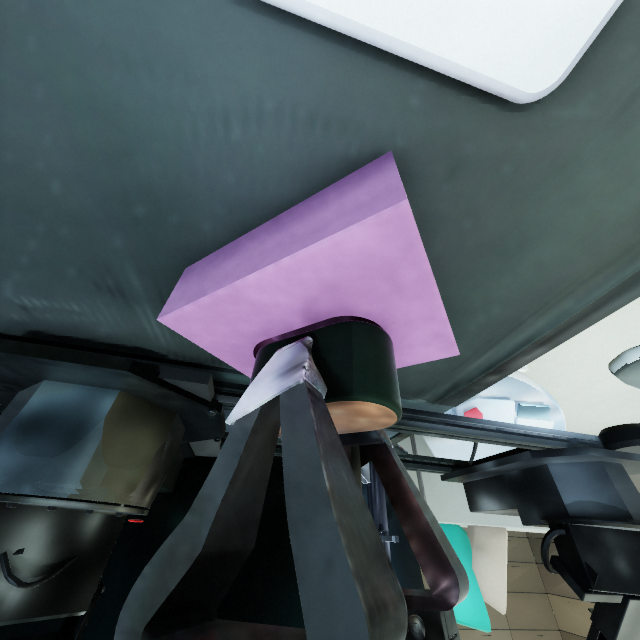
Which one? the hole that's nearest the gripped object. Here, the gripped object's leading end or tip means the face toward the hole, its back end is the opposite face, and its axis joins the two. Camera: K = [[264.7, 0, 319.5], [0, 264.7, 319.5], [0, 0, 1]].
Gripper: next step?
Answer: Move the gripped object 2.0 mm left and 2.2 mm farther from the camera. Then guide it straight in.
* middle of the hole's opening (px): (316, 350)
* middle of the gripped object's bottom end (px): (321, 352)
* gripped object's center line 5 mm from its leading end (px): (320, 361)
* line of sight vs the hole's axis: 57.4°
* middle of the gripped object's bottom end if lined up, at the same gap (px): (316, 354)
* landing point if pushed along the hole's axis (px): (321, 348)
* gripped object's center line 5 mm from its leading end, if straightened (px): (320, 361)
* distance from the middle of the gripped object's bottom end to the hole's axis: 3.0 mm
